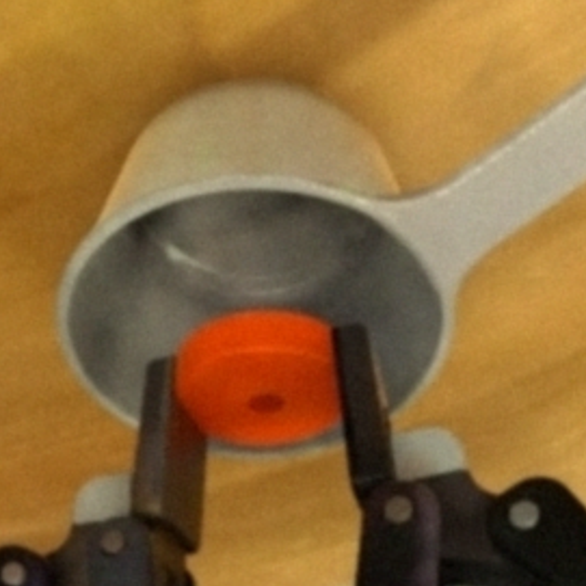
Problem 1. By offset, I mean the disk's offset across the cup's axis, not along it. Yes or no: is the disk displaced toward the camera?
No

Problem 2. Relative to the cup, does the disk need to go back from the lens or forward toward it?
Forward toward the lens, 1 mm.

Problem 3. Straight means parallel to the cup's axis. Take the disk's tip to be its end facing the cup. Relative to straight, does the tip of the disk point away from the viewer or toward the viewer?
toward

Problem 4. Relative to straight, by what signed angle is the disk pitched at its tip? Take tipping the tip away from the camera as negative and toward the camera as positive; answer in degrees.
+7°

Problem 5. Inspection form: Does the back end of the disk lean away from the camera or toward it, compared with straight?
The back end leans 7° away from the camera.

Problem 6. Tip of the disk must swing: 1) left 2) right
2

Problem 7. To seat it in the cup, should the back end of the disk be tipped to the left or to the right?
left

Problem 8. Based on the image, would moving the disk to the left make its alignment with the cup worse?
No

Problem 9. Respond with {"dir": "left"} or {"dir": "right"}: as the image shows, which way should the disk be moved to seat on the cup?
{"dir": "left"}

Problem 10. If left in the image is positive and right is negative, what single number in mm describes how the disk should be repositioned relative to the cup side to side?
+2 mm
